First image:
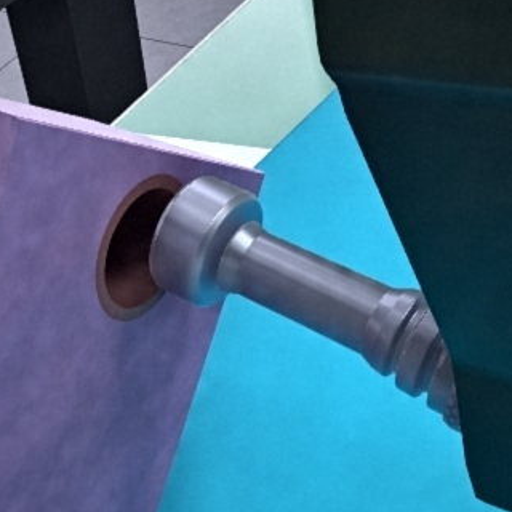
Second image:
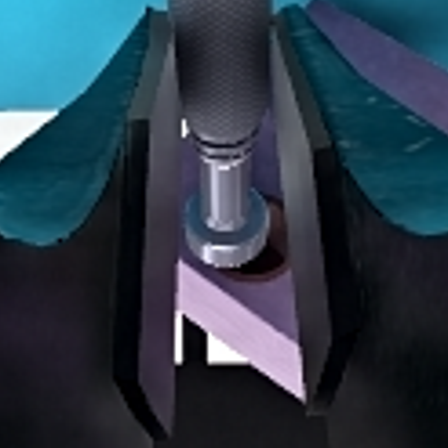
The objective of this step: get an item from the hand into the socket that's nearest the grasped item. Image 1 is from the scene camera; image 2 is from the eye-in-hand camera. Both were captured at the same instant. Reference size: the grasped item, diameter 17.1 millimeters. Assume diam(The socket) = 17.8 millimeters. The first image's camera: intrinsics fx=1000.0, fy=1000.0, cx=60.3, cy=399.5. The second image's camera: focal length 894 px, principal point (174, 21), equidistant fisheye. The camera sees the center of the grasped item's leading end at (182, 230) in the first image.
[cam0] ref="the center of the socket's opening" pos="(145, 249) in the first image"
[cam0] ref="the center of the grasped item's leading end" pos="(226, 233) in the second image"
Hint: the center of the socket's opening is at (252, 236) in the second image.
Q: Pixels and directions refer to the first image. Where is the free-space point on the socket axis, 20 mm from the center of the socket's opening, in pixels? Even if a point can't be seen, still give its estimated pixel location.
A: (264, 294)
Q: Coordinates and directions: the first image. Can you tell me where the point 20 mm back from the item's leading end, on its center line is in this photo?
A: (304, 287)
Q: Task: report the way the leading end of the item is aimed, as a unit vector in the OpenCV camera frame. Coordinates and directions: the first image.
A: [-0.76, -0.46, 0.47]
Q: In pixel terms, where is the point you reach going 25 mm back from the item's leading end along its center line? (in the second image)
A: (224, 166)
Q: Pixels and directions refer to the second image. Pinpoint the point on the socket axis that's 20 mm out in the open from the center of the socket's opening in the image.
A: (254, 195)
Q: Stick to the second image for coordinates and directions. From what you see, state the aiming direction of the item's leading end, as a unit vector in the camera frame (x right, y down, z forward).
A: [0.06, 0.70, 0.71]
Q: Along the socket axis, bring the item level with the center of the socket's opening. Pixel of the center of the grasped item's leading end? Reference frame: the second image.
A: (226, 238)
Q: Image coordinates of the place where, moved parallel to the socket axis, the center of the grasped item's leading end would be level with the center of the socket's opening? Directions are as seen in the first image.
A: (168, 226)
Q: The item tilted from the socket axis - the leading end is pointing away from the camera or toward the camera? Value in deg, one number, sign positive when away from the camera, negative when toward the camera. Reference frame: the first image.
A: -5
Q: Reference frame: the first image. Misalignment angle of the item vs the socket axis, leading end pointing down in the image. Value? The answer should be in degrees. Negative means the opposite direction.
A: -4
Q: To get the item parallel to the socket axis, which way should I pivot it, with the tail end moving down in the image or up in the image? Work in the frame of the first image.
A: Up
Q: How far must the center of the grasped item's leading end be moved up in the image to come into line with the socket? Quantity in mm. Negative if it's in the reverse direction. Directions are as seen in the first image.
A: -4.3
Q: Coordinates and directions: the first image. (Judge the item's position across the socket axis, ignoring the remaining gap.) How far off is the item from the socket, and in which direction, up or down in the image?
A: 4.3 mm up
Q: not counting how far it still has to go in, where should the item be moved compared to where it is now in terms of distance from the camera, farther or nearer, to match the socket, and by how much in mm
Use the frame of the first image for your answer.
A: nearer, 3.7 mm
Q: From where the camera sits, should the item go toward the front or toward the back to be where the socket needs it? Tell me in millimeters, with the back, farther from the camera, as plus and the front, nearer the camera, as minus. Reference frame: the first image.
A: -3.7 mm
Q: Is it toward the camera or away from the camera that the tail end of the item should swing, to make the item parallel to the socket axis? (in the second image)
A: Toward
